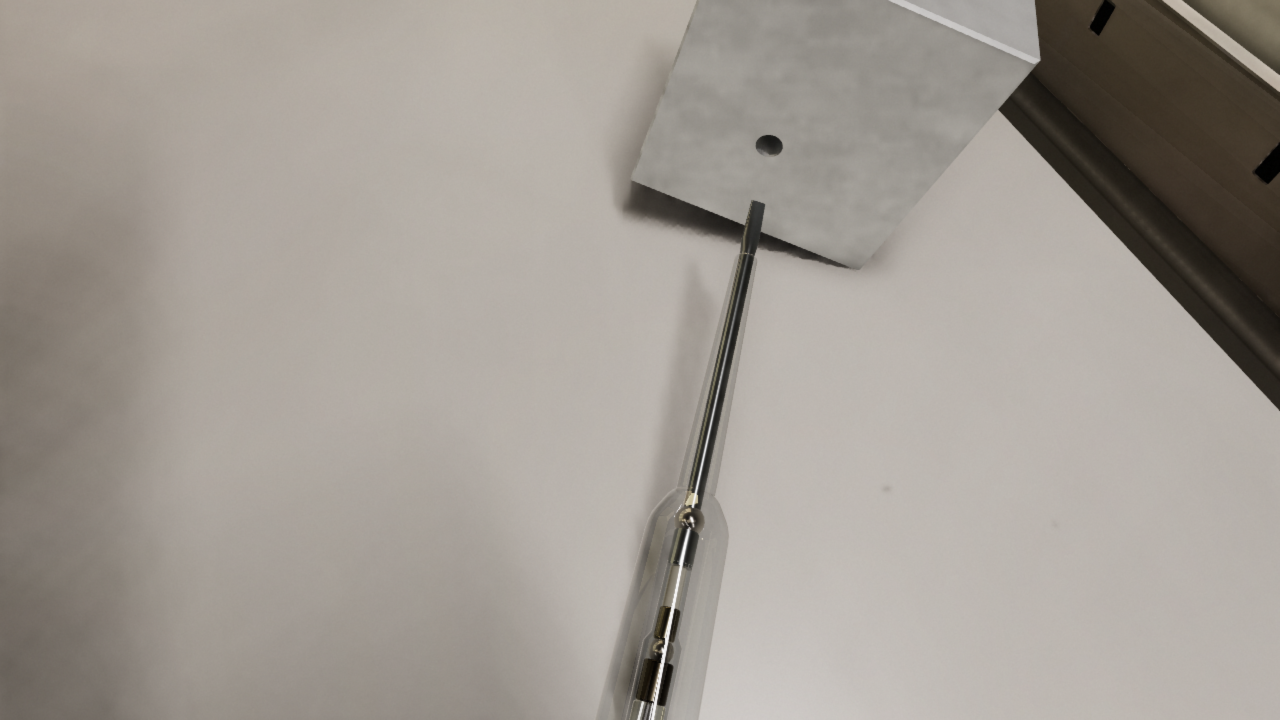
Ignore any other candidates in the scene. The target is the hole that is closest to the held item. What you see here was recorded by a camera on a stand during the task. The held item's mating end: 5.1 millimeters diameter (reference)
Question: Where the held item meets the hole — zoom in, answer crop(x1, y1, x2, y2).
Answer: crop(670, 20, 920, 270)
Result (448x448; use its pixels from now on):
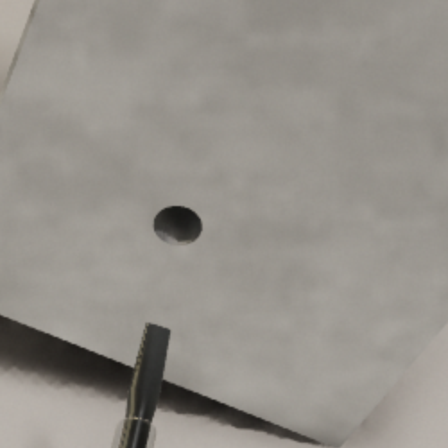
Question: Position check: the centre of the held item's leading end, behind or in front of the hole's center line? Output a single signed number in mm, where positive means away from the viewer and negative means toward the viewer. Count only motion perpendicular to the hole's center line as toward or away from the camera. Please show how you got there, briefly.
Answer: Leading end at (158, 326), hole at (177, 226)
Gap along the axis ≈ 19.3 mm
Pushed straight in, it lands at (183, 216)
Its miss has a component of 10.4 px toward the viewer
Scale that way ≈ 6.86 px/mm
Offset = 10.4 / 6.86 = 1.5 mm
Answer: -1.5
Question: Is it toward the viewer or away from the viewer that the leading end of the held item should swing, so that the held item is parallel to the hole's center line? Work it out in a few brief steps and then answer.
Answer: Leading end at (158, 326)
10 mm back along its center line: (142, 400)
If it were straight, that would be at (144, 390)
The difference has a component of 11.7 px away from the viewer
At about 6.61 px/mm, that's 11.7 / 6.61 = 1.8 mm
Its rear end leans asin(1.8 / 10) = 10° that way, so its leading end points toward the viewer
Answer: Away
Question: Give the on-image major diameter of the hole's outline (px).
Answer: 49 px
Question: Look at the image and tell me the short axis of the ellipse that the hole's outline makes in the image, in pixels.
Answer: 39 px
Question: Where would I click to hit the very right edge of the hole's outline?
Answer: (201, 230)
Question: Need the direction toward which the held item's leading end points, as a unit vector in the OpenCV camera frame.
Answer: [0.24, -0.89, 0.40]
